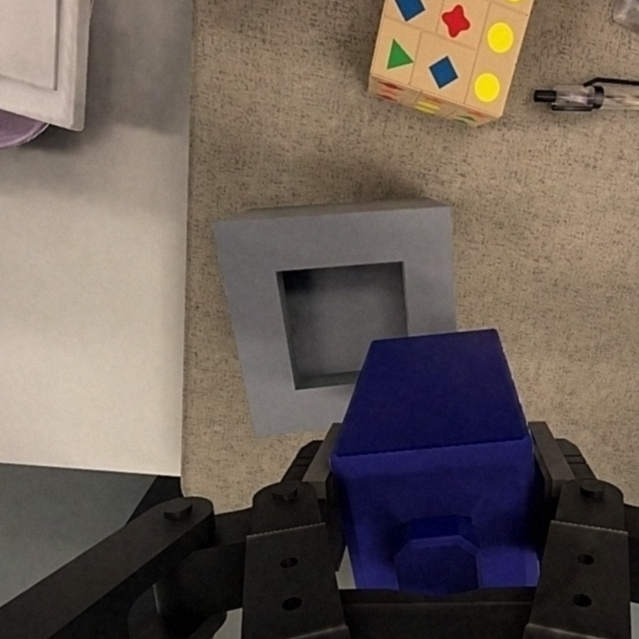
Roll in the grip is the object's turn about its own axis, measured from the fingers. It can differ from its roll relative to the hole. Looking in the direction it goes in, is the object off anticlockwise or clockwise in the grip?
anticlockwise
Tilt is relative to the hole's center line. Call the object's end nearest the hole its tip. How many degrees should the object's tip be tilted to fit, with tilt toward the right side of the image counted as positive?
-8°
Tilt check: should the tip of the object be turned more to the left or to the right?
left
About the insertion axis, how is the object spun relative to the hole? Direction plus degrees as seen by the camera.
CCW 2°
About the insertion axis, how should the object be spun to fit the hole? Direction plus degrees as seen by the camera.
CW 2°
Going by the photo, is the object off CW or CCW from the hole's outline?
It's off 2° CCW.
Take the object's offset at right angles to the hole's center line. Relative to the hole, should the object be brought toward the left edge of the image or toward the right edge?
It should be brought toward the left edge.
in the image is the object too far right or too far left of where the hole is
too far right
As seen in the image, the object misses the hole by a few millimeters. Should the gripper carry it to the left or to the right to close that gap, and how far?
To the left, 30.1 mm
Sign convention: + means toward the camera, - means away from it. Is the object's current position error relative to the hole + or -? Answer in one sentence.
The error is -.
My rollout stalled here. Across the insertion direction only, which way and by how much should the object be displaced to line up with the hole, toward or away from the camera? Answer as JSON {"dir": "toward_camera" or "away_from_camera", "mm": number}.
{"dir": "toward_camera", "mm": 20.0}
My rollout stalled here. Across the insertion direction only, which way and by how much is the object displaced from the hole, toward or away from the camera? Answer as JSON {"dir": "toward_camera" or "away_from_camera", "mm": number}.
{"dir": "away_from_camera", "mm": 20.0}
